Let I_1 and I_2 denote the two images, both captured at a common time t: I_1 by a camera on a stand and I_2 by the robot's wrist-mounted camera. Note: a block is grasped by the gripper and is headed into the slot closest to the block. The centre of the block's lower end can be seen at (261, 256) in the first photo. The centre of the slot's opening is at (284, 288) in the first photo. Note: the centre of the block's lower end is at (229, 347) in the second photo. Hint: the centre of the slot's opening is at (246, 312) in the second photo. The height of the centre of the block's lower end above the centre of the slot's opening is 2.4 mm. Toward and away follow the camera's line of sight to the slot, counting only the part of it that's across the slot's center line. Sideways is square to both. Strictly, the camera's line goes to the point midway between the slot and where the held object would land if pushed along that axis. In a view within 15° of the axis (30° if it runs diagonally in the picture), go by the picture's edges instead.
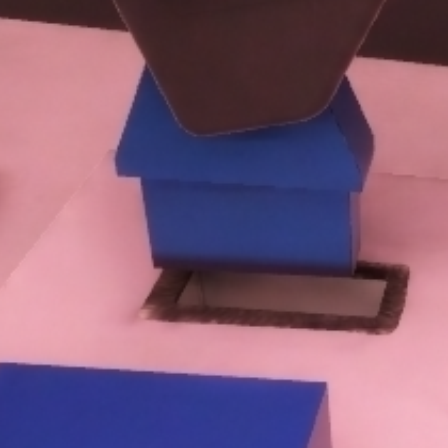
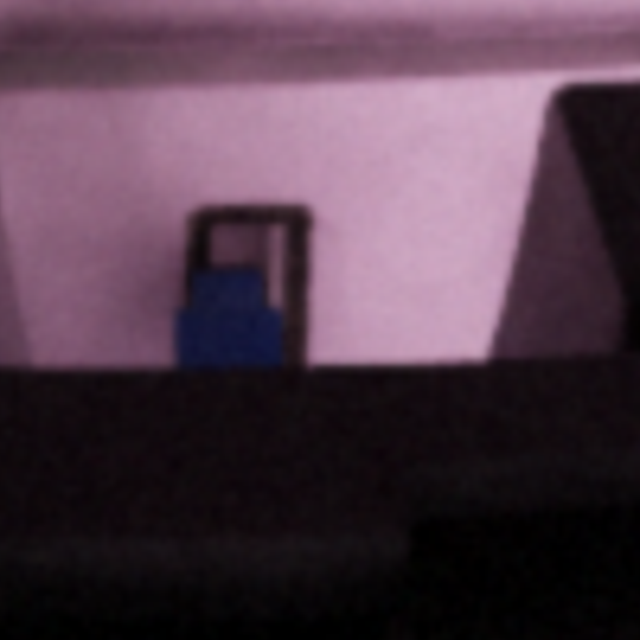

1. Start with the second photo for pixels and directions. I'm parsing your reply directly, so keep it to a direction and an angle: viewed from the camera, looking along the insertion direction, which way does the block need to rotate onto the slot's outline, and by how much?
clockwise 3°

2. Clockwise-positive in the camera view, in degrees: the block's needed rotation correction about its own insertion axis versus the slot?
3°

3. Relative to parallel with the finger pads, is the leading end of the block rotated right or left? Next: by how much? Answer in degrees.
Can't tell exactly from this view: probably between 16° left and 27° right. A closer look or another angle would help.

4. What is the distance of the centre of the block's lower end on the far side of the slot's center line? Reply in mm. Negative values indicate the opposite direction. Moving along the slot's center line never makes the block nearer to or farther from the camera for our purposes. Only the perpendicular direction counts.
+2

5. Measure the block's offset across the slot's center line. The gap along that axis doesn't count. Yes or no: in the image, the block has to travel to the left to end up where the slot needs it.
No

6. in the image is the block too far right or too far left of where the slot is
too far left
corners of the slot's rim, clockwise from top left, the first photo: (194, 260), (389, 274), (377, 318), (171, 303)
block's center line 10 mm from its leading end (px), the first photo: (253, 166)
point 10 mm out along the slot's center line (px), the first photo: (276, 205)
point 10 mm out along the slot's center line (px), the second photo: (258, 365)
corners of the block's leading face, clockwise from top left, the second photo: (191, 266), (260, 263), (266, 424), (200, 427)
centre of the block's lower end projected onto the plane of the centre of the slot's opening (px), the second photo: (227, 334)
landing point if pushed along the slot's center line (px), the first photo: (263, 276)
